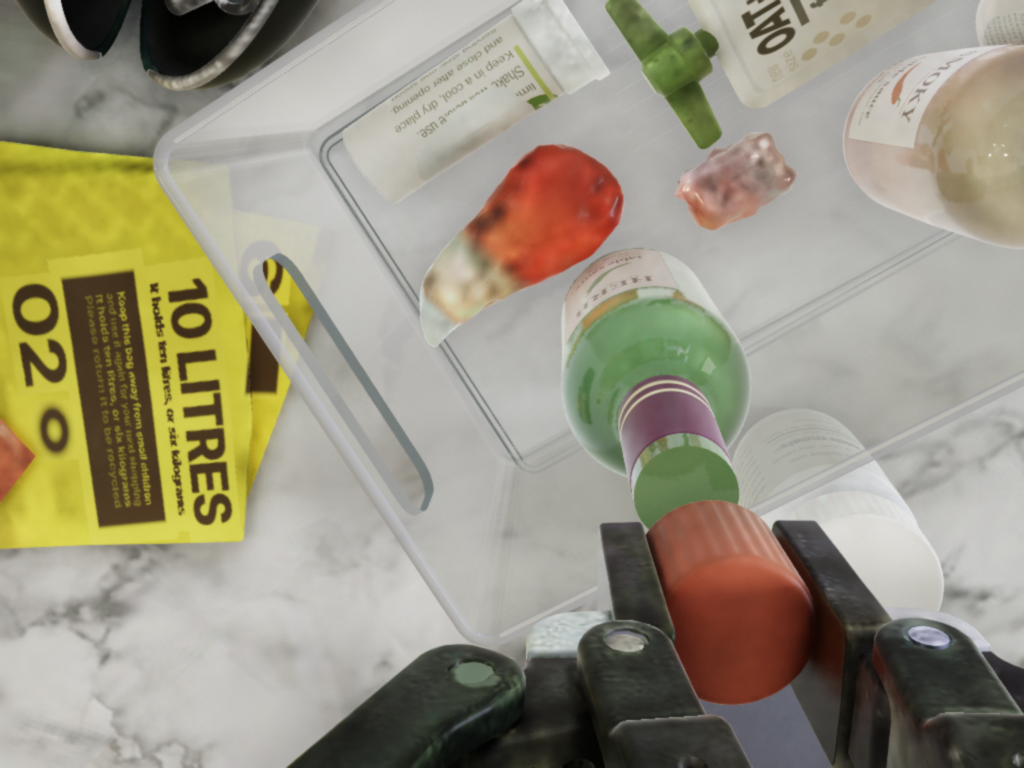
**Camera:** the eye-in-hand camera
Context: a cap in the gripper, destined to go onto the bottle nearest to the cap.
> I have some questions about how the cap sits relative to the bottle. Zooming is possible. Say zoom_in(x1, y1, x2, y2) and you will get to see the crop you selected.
zoom_in(570, 360, 910, 700)
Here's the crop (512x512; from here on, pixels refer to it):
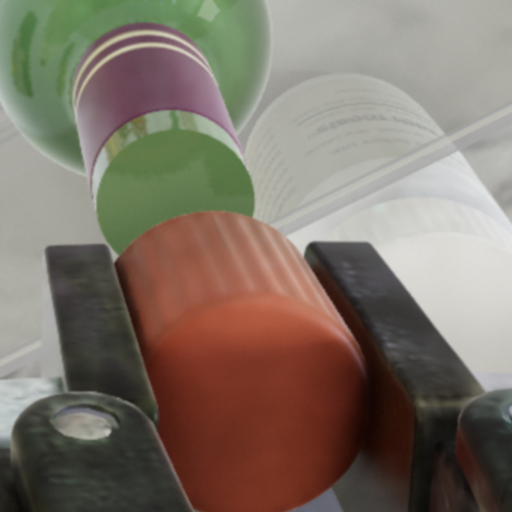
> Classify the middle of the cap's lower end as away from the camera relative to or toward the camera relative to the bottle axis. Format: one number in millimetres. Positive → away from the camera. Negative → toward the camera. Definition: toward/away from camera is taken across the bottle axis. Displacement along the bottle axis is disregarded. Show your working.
Leading end at [206, 314], bottle at [175, 204]
Gap along the axis ≈ 35.7 mm
Pushed straight on, it lands at [171, 191]
Its miss has a component of 13.5 px toward the camera
Scale that way ≈ 7.18 px/mm
Offset = 13.5 / 7.18 = 1.9 mm
So: -1.9
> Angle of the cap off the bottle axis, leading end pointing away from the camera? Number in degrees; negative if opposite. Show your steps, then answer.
If it were straight, the cap would be seen about 27° from end-on
It's seen about 27° from end-on
Its tail end leans 27 - 27 = 0°
So: 0
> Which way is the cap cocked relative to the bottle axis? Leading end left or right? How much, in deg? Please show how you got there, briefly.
Leading end at [206, 314]
20 mm back along its center line: [246, 405]
If it were straight, that would be at [234, 408]
The difference has a component of 12.7 px right
At about 10.66 px/mm, that's 12.7 / 10.66 = 1.2 mm
Its tail end leans asin(1.2 / 20) = 3° that way, so its leading end points left
So: 3° left
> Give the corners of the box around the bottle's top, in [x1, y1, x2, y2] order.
[95, 129, 255, 276]
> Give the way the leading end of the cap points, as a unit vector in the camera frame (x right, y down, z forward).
[0.00, -0.26, 0.97]
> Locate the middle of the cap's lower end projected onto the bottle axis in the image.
[211, 329]
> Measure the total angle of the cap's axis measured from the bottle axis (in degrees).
3
